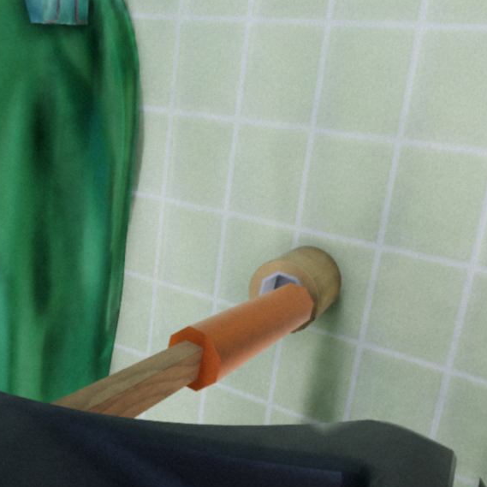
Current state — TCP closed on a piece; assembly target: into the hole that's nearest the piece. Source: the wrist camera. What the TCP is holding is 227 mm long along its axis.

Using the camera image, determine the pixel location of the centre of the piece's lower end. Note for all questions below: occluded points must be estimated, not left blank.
(293, 304)
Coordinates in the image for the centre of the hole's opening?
(282, 297)
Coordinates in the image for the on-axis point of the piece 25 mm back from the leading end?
(267, 318)
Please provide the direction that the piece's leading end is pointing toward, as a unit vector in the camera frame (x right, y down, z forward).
[0.44, -0.05, 0.90]
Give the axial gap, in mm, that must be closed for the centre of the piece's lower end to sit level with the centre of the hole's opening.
9.4 mm
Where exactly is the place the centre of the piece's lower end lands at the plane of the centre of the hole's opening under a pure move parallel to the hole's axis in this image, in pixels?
(301, 297)
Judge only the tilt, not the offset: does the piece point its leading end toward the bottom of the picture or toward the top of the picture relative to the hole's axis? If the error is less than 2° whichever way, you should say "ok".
Down
